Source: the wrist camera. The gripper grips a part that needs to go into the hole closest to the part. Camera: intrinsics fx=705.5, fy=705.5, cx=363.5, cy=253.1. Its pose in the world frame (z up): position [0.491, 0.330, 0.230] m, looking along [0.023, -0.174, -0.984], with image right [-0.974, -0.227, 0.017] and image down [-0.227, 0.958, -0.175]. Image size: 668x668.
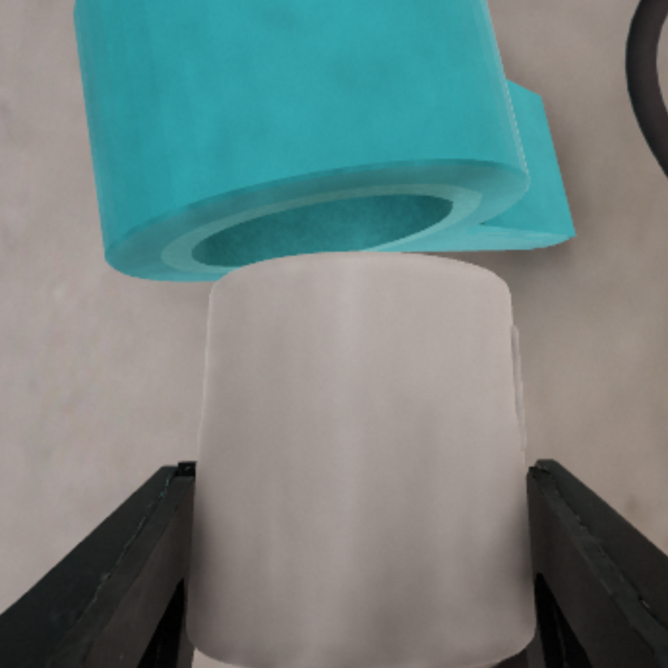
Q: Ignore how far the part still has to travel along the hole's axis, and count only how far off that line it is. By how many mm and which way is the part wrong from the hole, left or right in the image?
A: 4 mm right
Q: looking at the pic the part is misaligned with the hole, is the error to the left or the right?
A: to the right
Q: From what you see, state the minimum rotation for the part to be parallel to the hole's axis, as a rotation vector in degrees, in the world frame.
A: [-7, -3, 11]
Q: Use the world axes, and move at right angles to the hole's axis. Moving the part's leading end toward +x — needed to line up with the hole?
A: Yes
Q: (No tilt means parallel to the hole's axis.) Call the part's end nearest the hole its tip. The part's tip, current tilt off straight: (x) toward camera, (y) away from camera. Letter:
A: y
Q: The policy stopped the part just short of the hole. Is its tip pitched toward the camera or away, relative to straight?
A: Its tip is pitched away from the camera.
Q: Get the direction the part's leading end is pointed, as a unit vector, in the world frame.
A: [0.23, -0.97, -0.13]
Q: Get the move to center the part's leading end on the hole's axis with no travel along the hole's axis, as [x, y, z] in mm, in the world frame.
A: [3.3, 1.5, -21.4]
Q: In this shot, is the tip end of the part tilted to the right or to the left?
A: It's tilted to the right.
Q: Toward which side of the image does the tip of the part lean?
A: Right
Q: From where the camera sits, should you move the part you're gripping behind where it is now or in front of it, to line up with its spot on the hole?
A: Behind
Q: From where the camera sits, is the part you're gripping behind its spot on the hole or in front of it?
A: In front
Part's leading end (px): (360, 293)
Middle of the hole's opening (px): (323, 235)
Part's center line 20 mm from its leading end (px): (360, 439)
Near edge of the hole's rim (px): (315, 203)
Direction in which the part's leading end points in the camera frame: [0.00, -0.95, 0.30]
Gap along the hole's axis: 14 mm
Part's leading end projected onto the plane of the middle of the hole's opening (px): (342, 201)
